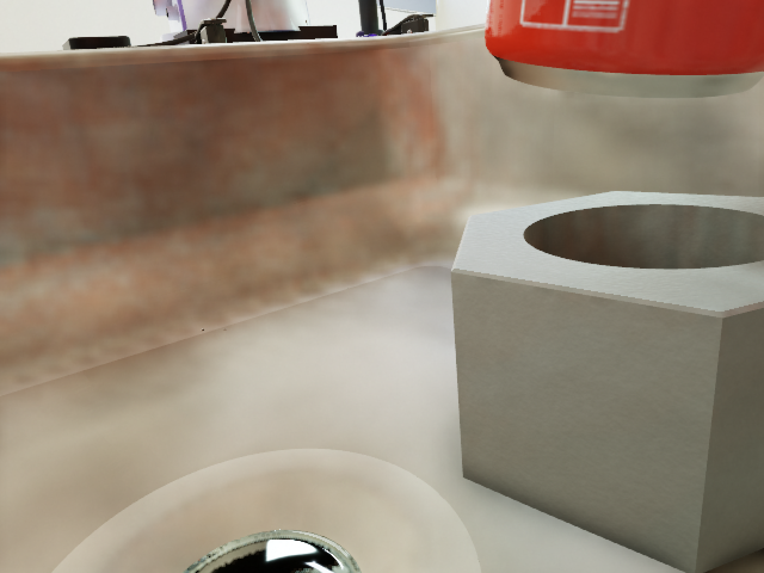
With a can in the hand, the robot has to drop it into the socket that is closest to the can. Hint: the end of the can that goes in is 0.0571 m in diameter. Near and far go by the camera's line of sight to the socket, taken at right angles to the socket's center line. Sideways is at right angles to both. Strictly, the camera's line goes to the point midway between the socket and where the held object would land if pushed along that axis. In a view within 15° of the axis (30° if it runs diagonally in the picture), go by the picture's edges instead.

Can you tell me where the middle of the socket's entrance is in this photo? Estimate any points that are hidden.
(650, 230)
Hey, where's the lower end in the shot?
(620, 77)
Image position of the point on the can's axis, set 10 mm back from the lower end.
(630, 24)
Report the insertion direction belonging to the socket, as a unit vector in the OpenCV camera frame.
[0.10, 0.94, 0.33]
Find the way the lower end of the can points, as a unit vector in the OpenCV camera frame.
[0.00, 0.87, 0.49]
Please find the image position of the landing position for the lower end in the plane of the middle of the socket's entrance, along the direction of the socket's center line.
(613, 240)
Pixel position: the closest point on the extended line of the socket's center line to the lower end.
(659, 72)
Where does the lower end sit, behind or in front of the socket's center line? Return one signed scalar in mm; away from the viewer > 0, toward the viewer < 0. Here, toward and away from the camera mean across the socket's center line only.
-9.0
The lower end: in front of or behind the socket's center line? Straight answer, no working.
In front
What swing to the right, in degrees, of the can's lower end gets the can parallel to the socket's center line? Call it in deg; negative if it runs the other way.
+9
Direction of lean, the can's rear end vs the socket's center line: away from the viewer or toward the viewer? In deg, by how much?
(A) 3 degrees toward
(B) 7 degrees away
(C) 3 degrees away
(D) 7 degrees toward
D
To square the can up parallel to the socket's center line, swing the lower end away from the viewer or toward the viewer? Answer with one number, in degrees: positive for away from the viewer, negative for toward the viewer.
-7
